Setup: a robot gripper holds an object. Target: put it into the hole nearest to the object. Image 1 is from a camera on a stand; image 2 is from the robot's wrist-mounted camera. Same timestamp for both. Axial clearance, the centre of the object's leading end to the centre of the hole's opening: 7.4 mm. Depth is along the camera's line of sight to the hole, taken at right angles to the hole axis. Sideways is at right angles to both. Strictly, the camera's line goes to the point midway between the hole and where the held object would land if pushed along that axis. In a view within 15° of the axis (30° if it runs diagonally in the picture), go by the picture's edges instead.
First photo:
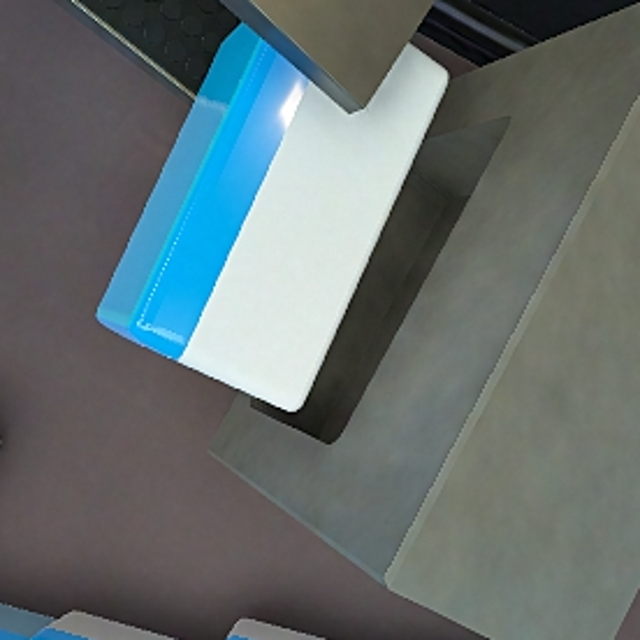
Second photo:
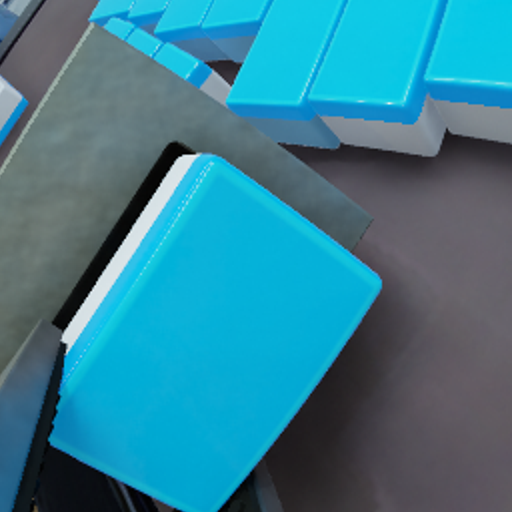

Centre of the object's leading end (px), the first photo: (327, 246)
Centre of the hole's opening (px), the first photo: (365, 276)
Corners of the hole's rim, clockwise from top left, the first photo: (388, 150), (516, 112), (334, 447), (246, 405)
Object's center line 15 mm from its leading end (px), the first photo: (243, 198)
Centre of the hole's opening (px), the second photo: (177, 297)
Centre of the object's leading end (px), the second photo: (185, 316)
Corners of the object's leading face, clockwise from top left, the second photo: (181, 150), (329, 255), (185, 458), (35, 375)
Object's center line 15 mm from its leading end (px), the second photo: (201, 341)
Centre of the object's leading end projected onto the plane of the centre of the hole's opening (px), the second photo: (181, 304)
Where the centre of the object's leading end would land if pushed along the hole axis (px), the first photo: (363, 271)
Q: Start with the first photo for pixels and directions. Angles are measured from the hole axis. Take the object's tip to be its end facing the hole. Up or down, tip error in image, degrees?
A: Up 5°
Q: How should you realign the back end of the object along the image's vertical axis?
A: Tilt it up
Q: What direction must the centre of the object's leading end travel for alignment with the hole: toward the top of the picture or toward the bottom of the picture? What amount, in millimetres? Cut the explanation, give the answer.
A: Down, 0.4 mm
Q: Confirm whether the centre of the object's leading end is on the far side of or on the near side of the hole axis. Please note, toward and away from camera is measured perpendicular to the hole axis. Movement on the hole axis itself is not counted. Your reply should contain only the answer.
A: Far side
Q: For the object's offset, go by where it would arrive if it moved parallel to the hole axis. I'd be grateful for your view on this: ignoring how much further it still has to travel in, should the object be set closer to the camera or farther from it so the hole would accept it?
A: closer
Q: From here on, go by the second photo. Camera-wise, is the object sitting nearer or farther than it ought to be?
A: farther
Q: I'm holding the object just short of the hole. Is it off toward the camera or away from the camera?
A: It's off away from the camera.
